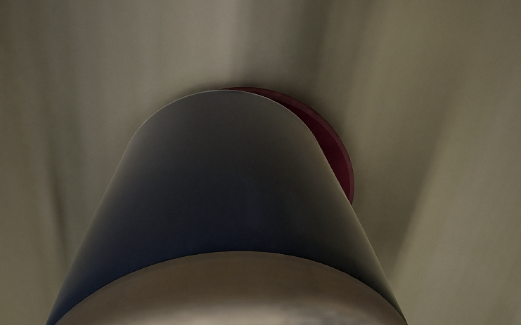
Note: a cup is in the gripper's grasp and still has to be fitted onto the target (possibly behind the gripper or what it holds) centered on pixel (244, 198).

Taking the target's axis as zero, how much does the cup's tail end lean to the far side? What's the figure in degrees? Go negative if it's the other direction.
-1
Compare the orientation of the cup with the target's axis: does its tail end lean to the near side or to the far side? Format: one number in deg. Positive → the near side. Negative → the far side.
1
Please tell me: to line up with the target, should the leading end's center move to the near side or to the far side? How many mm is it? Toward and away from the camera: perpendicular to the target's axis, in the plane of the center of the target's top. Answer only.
9.4 mm to the far side
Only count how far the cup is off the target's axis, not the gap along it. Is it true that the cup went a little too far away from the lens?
No
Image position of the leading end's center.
(225,190)
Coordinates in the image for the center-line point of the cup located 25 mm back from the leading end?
(226,228)
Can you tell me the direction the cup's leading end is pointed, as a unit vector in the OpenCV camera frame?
[-0.10, -0.43, 0.90]
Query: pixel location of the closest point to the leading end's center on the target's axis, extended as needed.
(245,210)
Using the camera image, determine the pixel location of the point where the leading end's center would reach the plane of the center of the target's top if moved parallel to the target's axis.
(225,179)
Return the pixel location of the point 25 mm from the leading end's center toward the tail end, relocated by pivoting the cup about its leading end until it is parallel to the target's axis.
(224,229)
